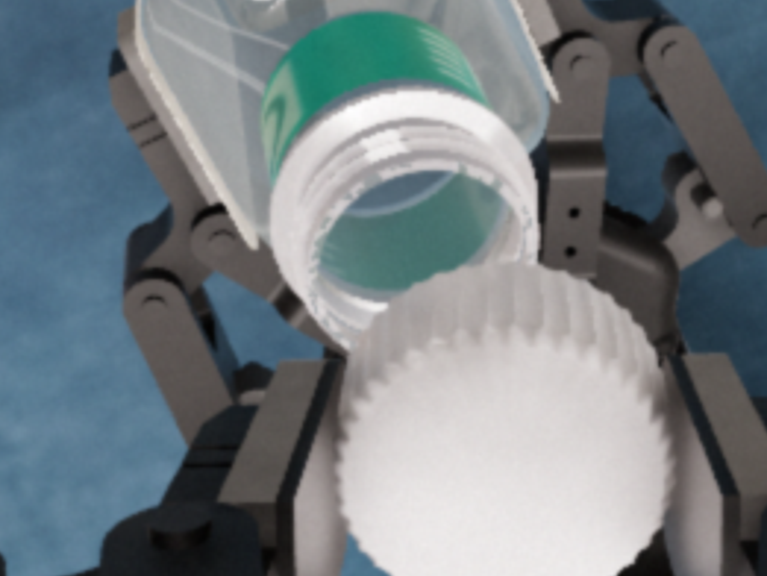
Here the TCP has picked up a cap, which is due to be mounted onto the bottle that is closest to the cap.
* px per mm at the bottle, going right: 7.8
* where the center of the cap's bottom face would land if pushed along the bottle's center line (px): (457, 286)
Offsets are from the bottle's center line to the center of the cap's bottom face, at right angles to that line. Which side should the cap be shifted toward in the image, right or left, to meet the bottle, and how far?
Left, 3.1 mm
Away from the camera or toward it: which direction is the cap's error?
Away from the camera.
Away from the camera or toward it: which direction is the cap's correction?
Toward the camera.
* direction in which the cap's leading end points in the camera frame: [-0.01, -0.35, 0.94]
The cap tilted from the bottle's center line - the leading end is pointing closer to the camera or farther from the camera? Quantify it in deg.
farther, 4°
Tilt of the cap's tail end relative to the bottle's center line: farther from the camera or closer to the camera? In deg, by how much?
closer, 4°
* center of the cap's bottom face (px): (502, 401)
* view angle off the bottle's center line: 32°
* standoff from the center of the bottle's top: 25.5 mm
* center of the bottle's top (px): (424, 266)
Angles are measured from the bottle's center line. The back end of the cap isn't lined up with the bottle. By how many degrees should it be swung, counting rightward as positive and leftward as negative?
+12°
